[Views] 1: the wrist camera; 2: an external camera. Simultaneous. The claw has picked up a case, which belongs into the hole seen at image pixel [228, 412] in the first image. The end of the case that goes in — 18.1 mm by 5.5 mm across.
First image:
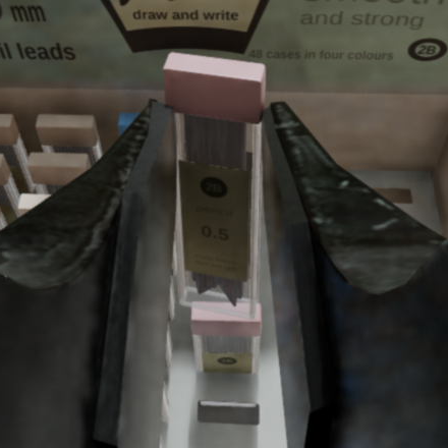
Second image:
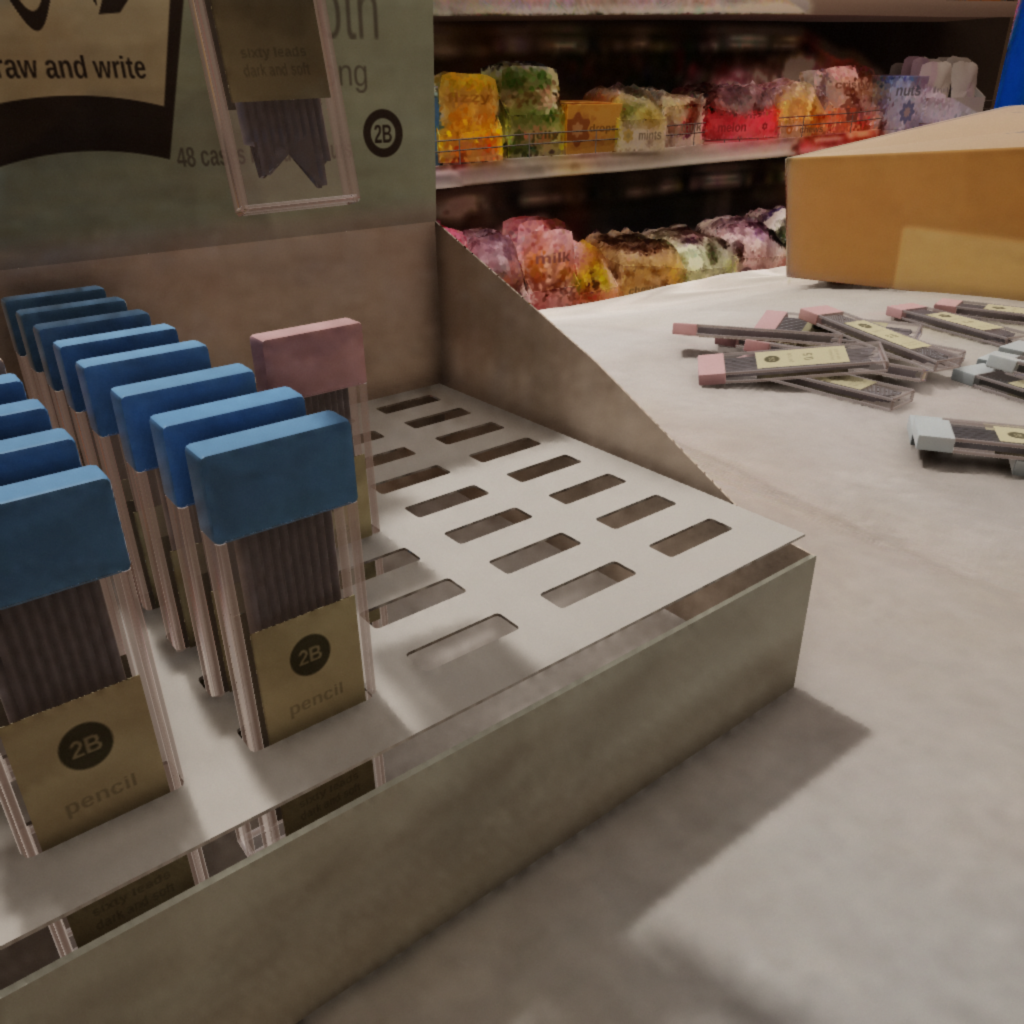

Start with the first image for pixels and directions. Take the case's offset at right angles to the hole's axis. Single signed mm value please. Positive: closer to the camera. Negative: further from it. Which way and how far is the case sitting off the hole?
-7.7
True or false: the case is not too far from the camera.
False
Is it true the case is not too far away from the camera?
No
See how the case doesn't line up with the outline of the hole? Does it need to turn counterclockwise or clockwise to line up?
counterclockwise
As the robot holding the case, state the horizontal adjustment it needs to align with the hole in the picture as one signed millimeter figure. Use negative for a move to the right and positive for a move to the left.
-1.5 mm
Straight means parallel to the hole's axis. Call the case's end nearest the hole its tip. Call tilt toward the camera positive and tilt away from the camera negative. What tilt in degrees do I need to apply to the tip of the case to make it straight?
-12°
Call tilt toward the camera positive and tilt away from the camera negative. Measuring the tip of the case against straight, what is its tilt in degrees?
+12°
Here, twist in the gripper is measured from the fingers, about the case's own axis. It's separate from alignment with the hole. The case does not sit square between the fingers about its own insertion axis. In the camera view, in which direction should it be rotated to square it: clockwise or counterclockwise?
Counterclockwise
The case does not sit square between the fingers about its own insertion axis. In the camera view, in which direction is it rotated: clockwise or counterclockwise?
Clockwise
